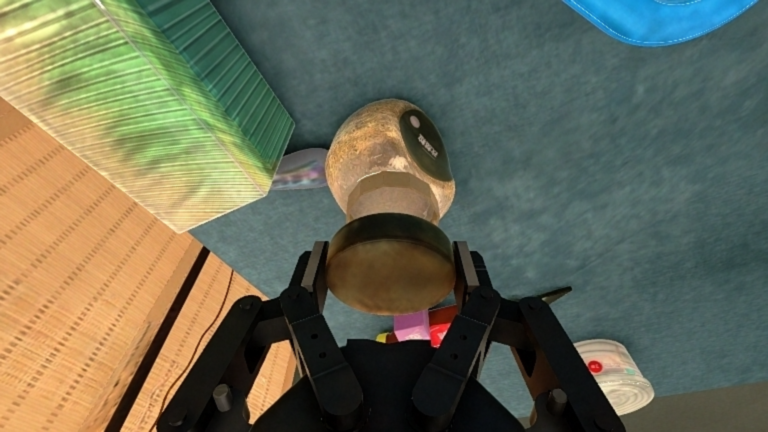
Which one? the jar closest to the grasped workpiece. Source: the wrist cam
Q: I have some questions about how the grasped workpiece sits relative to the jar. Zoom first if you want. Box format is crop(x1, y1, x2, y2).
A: crop(250, 110, 510, 370)
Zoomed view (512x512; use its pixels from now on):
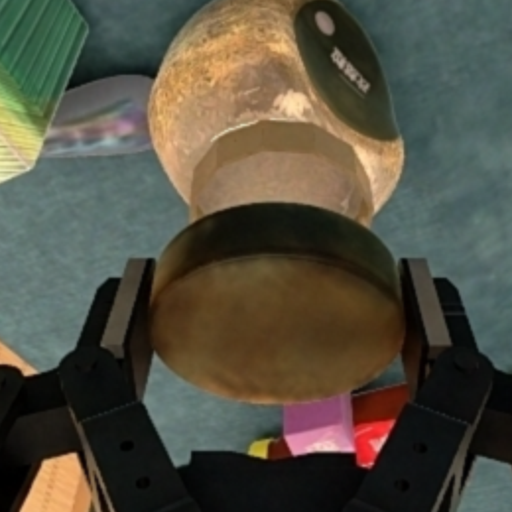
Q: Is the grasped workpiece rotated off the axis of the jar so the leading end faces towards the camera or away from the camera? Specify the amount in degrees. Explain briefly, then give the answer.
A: Leading end at (276,285)
10 mm back along its center line: (276,315)
If it were straight, that would be at (276,314)
The difference has a component of 1.6 px away from the camera
At about 2.51 px/mm, that's 1.6 / 2.51 = 0.6 mm
Its rear end leans asin(0.6 / 10) = 3° that way, so its leading end points towards the camera
So: 3° towards
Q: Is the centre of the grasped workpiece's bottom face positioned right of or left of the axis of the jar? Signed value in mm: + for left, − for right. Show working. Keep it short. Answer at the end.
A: Leading end at (276,285), jar at (280,221)
Gap along the axis ≈ 36.4 mm
Pushed straight on, it lands at (276,198)
Its miss has a component of 3.9 px left
Scale that way ≈ 3.21 px/mm
Offset = 3.9 / 3.21 = 1.2 mm
So: 1.2
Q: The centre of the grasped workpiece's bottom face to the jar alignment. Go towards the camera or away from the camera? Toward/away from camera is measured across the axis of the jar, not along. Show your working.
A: Leading end at (276,285), jar at (280,221)
Gap along the axis ≈ 36.4 mm
Pushed straight on, it lands at (276,198)
Its miss has a component of 23.2 px towards the camera
Scale that way ≈ 2.4 px/mm
Offset = 23.2 / 2.4 = 9.7 mm
So: Away
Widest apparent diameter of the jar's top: 184 px
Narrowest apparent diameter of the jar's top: 136 px
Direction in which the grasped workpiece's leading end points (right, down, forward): [0.02, -0.71, 0.71]
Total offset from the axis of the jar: 9.7 mm
